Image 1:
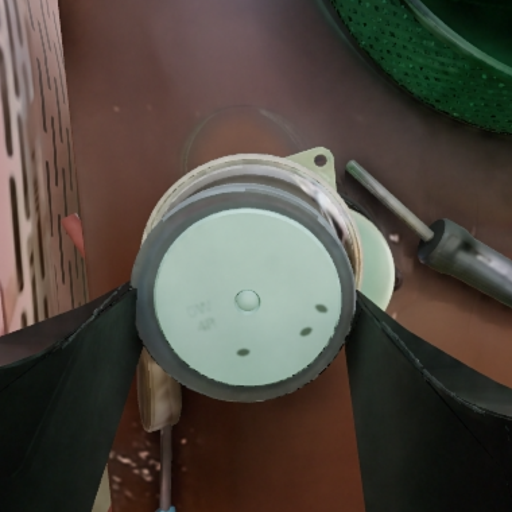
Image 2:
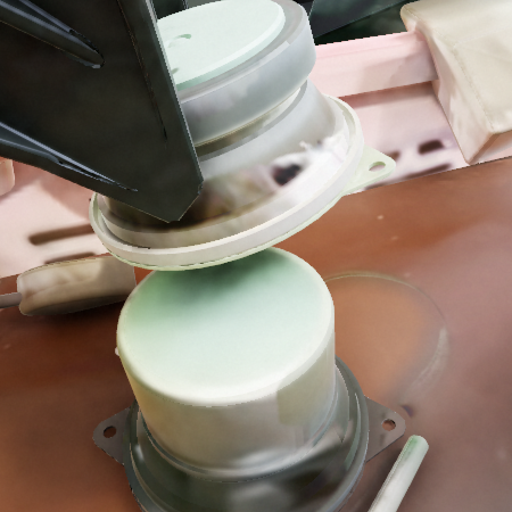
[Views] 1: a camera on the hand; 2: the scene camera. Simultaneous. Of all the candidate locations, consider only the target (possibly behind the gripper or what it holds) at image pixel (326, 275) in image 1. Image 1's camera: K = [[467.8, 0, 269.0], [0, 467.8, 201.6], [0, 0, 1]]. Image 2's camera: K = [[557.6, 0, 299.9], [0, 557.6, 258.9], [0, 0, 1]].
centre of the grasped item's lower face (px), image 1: [252, 262]
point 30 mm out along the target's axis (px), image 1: [340, 286]
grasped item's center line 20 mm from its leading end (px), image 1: [249, 282]
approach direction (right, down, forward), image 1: [-0.03, 0.03, 1.00]
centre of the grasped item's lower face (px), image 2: [228, 175]
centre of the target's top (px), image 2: [224, 306]
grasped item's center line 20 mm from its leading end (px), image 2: [201, 109]
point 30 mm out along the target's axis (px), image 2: [206, 211]
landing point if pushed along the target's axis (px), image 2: [237, 234]
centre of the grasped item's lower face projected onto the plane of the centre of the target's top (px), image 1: [252, 257]
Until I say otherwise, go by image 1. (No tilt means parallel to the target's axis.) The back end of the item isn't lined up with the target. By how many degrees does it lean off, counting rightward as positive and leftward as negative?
-3°
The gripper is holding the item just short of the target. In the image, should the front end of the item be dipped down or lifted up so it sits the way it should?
down
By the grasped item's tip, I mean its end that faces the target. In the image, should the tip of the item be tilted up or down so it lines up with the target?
down
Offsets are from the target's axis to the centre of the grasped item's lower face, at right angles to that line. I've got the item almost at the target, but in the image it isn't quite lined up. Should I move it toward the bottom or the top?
bottom
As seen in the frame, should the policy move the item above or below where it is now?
Below
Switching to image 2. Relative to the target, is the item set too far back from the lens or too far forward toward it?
Too far back from the lens, 29.1 mm.
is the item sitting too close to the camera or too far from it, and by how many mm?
too far from the camera, 29.1 mm
